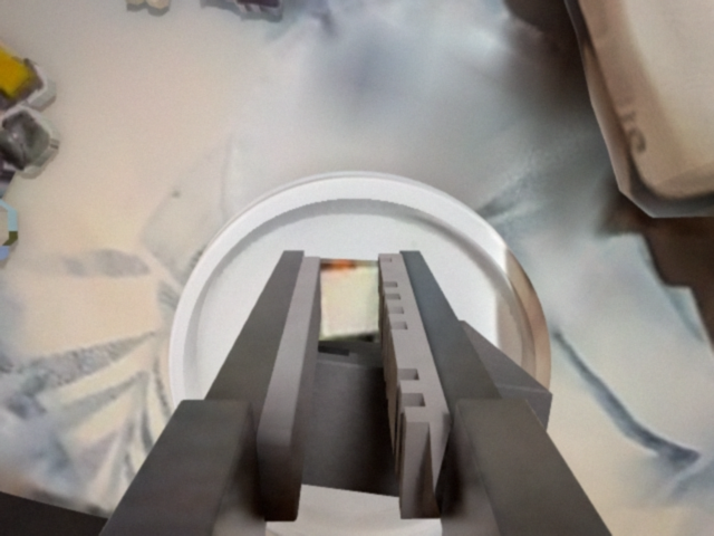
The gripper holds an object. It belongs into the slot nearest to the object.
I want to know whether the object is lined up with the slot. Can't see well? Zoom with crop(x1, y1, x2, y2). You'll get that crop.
crop(230, 210, 440, 420)
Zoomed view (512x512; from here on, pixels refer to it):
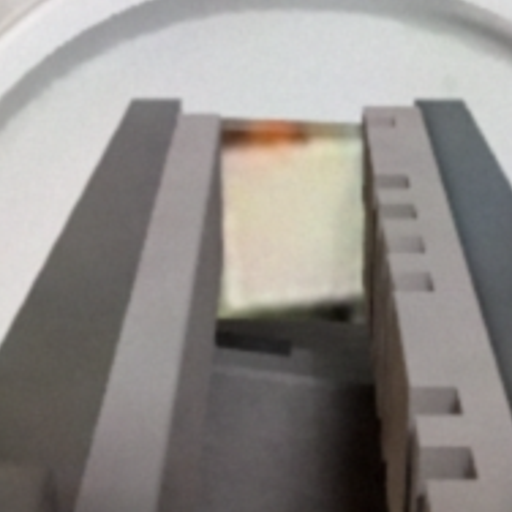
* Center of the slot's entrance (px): [211, 338]
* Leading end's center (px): [292, 310]
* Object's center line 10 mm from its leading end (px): [298, 182]
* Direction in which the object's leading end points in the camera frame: [-0.05, 0.97, 0.23]
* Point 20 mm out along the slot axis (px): [244, 83]
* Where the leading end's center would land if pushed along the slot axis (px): [286, 356]
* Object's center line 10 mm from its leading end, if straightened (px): [310, 179]
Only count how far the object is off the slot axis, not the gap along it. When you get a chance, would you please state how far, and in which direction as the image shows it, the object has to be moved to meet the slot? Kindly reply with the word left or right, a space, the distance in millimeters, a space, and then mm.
left 5.9 mm
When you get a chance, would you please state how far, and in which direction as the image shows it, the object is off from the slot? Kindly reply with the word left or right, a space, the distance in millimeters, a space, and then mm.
right 5.9 mm
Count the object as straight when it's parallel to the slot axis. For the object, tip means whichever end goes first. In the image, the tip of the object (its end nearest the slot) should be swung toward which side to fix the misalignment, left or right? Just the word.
left
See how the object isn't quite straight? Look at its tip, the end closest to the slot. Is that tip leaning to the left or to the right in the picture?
Right
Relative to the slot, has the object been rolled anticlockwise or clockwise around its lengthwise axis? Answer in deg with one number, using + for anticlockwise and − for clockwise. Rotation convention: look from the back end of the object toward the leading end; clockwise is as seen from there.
+3
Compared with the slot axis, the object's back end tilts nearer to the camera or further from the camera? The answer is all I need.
Nearer
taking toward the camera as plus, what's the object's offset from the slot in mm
+2.7 mm
